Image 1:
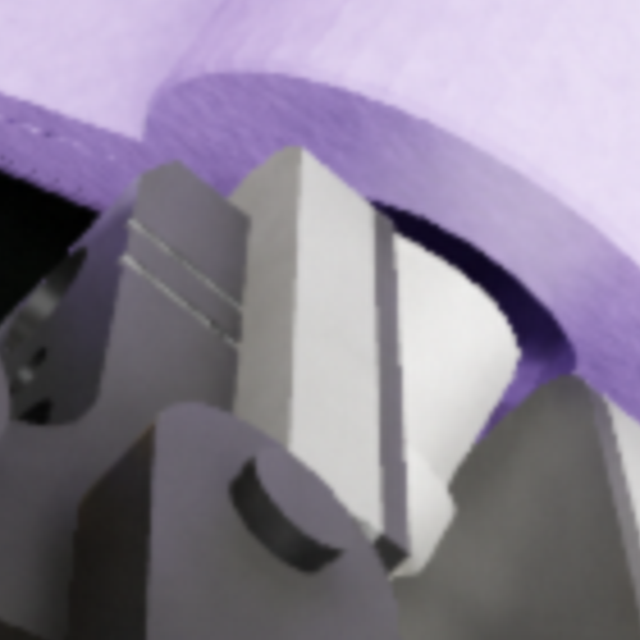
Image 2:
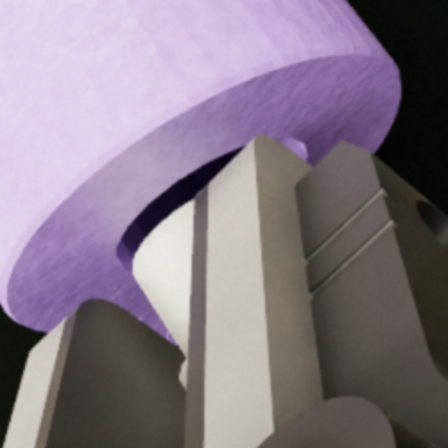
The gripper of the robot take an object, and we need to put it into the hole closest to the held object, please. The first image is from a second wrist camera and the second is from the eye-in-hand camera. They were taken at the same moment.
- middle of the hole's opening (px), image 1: x=432, y=304
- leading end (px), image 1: x=412, y=294
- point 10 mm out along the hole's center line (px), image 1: x=347, y=436
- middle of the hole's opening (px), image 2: x=213, y=208
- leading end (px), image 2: x=201, y=225
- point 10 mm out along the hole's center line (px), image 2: x=272, y=298
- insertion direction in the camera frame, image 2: [-0.53, -0.69, 0.49]
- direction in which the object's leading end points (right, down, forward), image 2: [-0.55, -0.68, 0.48]
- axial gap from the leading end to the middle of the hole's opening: 0.7 mm
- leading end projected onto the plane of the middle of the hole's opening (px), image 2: x=197, y=219
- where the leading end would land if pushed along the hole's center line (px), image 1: x=417, y=285

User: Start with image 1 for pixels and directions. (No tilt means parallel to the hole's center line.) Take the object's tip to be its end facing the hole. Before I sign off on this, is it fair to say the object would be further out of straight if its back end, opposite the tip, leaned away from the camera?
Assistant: Yes

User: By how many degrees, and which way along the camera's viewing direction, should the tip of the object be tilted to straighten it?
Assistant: 2° away from the camera

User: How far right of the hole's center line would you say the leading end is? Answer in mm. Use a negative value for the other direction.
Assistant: -1.3

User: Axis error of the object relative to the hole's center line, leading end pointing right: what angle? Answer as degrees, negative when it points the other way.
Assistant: -1

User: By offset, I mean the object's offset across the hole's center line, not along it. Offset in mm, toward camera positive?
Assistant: 1.1 mm

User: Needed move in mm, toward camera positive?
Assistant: -1.1 mm
